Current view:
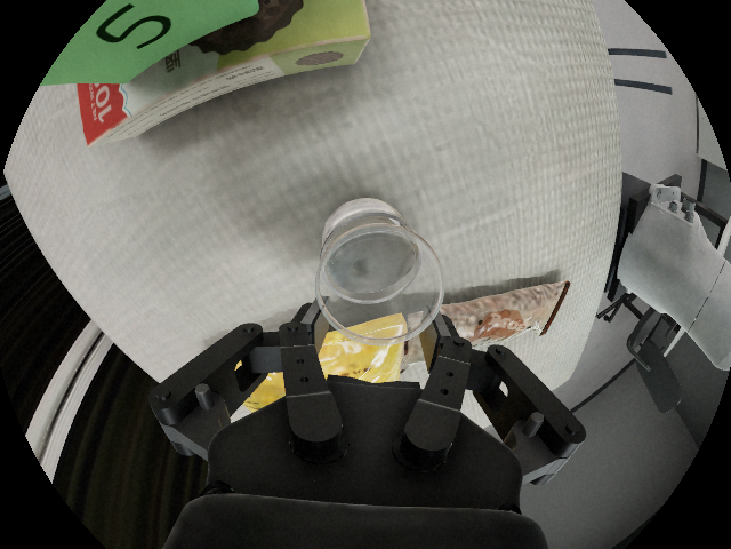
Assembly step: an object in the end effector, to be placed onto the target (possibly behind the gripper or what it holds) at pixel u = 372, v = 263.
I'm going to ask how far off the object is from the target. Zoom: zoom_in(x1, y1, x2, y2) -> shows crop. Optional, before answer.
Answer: zoom_in(240, 120, 450, 330)
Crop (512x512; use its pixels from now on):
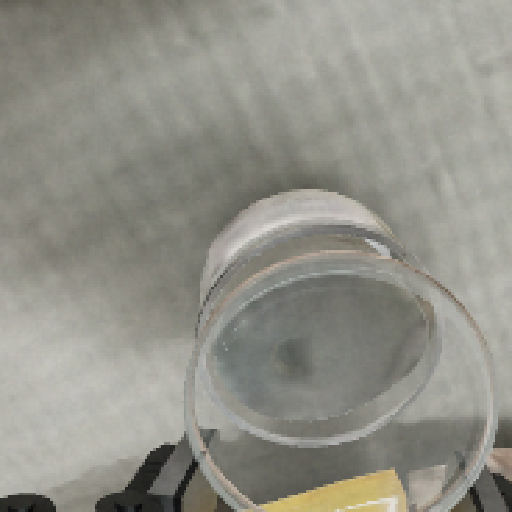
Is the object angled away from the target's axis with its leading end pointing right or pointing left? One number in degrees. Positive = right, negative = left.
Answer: 8
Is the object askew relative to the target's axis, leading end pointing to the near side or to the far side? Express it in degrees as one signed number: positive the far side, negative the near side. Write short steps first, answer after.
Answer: Leading end at [341, 405]
10 mm back along its center line: [340, 427]
If it were straight, that would be at [351, 435]
The difference has a component of 10.2 px to the near side
At about 4.09 px/mm, that's 10.2 / 4.09 = 2.5 mm
Its tail end leans asin(2.5 / 10) = 14° that way, so its leading end points to the far side
So: 14
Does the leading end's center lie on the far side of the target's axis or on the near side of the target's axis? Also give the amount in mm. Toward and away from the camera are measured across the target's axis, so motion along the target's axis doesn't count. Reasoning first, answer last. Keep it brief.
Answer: Leading end at [341, 405], target at [323, 348]
Gap along the axis ≈ 21.8 mm
Pushed straight on, it lands at [323, 351]
Its miss has a component of 2.9 px to the far side
Scale that way ≈ 3.69 px/mm
Offset = 2.9 / 3.69 = 0.8 mm
So: far side, 0.8 mm
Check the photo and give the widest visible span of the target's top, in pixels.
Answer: 256 px
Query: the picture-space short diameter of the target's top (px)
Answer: 218 px
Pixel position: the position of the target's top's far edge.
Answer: [354, 442]
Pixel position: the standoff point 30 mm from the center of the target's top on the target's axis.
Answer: [349, 426]
